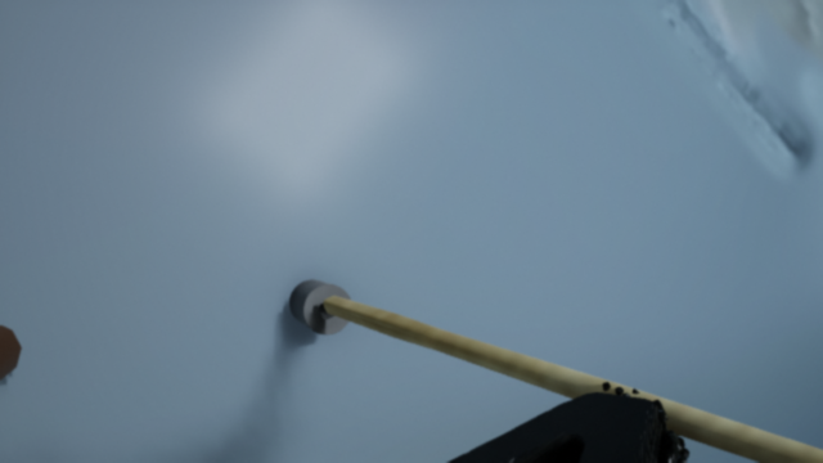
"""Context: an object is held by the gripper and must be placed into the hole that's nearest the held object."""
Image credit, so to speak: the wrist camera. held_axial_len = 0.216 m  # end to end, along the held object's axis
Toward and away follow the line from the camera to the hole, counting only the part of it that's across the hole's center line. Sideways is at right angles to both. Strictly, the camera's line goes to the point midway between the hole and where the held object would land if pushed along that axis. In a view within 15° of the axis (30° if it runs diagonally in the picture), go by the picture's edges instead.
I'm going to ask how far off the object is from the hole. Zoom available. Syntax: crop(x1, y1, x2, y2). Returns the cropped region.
crop(260, 240, 390, 370)
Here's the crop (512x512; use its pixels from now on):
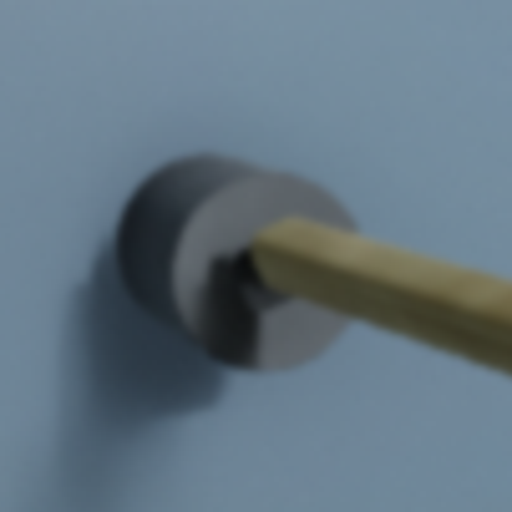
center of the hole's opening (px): (270, 272)
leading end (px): (280, 251)
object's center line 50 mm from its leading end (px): (461, 311)
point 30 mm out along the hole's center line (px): (339, 303)
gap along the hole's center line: 12 mm
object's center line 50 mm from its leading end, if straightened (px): (413, 306)
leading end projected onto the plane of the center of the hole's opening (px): (255, 241)
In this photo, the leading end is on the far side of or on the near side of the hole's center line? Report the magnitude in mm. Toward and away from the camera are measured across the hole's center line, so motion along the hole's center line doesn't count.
near side, 3 mm
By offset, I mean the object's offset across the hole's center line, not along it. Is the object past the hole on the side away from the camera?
No
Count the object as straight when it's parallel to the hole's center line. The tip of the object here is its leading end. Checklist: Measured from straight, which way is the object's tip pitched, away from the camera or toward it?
The tip is pitched 5° toward the camera.
